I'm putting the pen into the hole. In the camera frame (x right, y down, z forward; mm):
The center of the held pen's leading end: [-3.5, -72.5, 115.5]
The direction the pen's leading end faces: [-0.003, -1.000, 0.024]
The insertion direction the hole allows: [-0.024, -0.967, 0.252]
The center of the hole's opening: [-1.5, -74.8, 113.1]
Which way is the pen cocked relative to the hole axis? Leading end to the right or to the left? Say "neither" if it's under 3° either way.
neither
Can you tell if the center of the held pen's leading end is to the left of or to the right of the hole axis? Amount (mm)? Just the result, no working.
left, 2 mm
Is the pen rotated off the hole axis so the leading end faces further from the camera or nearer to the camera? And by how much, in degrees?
nearer, 13°
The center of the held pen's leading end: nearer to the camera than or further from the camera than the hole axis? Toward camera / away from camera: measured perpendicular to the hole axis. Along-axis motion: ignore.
further
